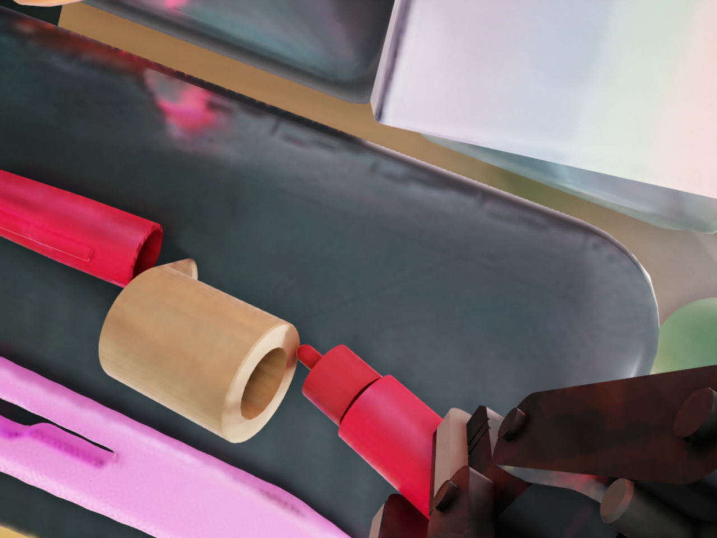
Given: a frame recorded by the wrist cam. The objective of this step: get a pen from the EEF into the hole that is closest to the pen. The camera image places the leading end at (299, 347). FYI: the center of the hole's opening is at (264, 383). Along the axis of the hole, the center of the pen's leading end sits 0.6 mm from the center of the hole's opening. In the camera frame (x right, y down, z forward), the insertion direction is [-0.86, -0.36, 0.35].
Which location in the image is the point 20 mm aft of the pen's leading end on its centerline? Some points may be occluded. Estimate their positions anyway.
(358, 400)
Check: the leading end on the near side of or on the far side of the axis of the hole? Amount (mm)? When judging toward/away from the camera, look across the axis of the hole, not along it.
7.9 mm to the far side
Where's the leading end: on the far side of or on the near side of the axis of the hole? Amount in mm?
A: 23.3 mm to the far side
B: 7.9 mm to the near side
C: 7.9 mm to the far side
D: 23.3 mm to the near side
C
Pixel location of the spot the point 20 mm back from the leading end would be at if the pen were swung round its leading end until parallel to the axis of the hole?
(370, 381)
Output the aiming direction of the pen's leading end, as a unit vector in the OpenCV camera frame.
[-0.72, -0.57, 0.39]
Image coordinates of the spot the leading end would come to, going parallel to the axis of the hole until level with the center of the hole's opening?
(297, 346)
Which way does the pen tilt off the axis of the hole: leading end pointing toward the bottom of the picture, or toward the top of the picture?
up
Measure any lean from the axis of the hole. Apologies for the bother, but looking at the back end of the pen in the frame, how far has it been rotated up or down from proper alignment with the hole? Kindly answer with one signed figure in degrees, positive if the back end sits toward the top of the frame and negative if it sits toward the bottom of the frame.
-15°
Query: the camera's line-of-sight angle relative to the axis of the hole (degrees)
67
